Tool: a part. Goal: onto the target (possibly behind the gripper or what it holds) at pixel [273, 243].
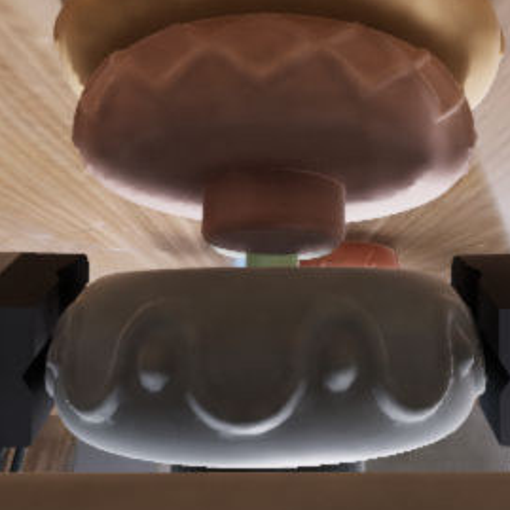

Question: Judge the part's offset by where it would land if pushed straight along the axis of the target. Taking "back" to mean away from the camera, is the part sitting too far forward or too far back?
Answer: too far forward

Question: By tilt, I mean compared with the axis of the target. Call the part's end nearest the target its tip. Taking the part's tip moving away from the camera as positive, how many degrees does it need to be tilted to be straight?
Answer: 5°
